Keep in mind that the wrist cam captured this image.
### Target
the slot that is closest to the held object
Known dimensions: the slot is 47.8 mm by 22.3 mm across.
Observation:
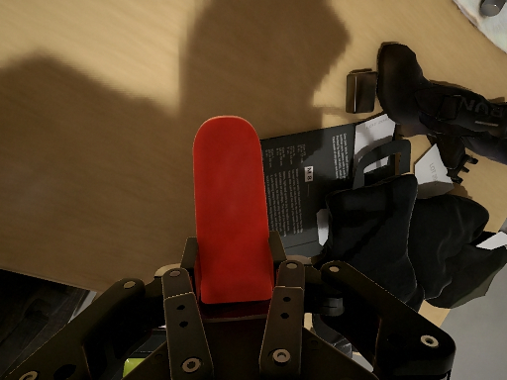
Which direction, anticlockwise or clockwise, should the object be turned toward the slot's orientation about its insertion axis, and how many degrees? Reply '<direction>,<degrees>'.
anticlockwise,18
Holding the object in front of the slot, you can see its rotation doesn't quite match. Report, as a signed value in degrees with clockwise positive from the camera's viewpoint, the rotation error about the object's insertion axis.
+18 degrees
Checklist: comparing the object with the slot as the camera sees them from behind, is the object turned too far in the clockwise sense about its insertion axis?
Yes
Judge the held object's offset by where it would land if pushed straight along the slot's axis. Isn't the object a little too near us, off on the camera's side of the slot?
Yes
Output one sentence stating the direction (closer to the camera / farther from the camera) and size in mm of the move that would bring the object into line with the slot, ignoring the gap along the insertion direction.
Move it 3 mm farther from the camera.
